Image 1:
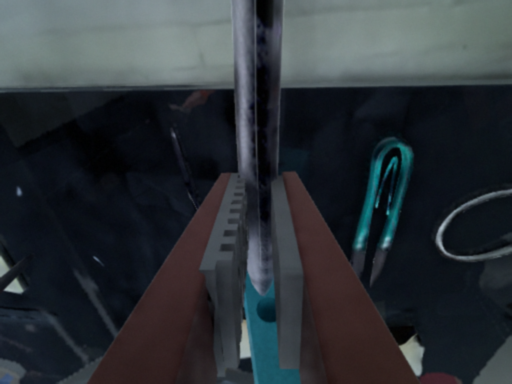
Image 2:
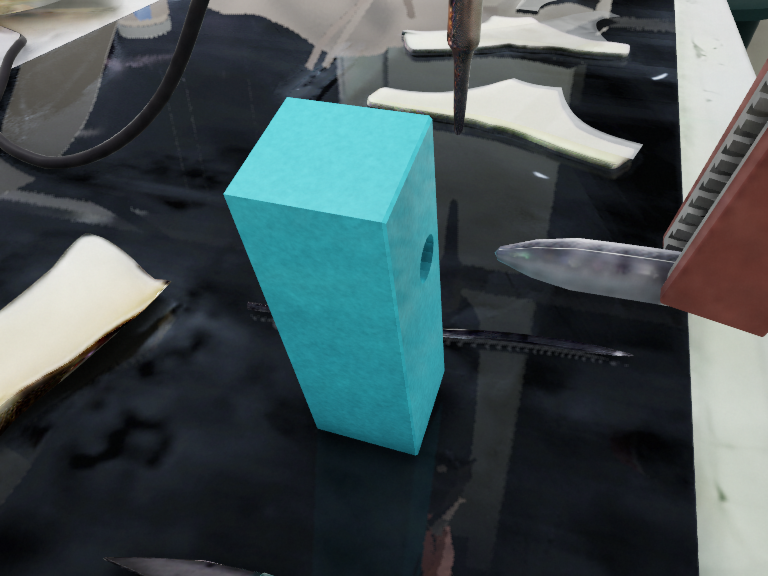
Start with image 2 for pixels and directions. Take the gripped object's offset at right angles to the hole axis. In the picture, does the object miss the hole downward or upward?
It misses upward in the picture.
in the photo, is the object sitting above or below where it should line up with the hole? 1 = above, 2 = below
1
